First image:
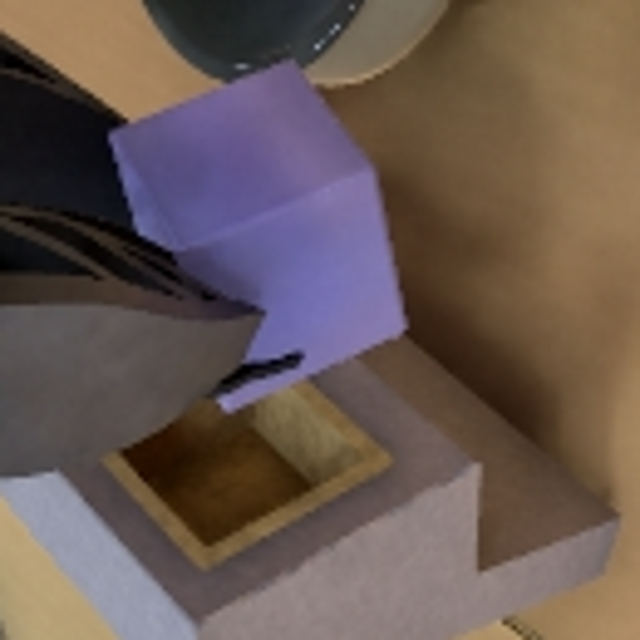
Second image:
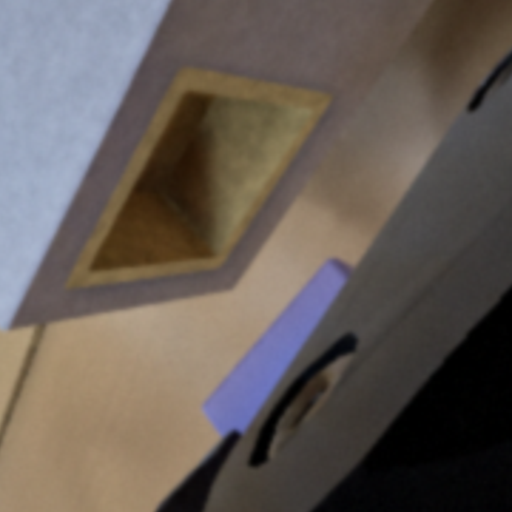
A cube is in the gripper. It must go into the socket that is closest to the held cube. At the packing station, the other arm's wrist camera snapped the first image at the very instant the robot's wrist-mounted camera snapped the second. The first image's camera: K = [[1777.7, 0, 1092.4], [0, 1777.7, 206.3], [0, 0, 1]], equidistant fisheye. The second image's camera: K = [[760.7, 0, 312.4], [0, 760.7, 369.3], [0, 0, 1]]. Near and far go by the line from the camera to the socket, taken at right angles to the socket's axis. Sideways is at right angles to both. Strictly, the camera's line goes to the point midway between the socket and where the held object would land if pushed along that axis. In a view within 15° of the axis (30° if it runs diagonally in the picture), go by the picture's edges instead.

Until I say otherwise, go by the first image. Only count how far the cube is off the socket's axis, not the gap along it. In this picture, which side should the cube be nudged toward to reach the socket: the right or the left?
It should be nudged toward the left.

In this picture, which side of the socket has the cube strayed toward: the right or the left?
It has strayed toward the right.

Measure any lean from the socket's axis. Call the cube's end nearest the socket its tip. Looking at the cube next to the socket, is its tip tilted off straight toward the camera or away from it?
Its tip is tilted off away from the camera.

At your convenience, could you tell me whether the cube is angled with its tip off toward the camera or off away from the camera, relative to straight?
Away

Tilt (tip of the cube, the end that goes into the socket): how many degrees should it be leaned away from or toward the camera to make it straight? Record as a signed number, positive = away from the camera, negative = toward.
-2°

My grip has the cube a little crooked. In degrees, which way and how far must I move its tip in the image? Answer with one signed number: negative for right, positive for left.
10°

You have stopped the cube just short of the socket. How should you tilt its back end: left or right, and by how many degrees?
Right, 10°

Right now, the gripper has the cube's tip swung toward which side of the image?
Right

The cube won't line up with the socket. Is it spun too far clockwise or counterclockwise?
It's spun 13° too far clockwise.

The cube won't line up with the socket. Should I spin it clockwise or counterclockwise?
Spin it 13° counterclockwise.

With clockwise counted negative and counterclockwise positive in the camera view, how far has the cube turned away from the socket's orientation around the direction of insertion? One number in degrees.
-13°
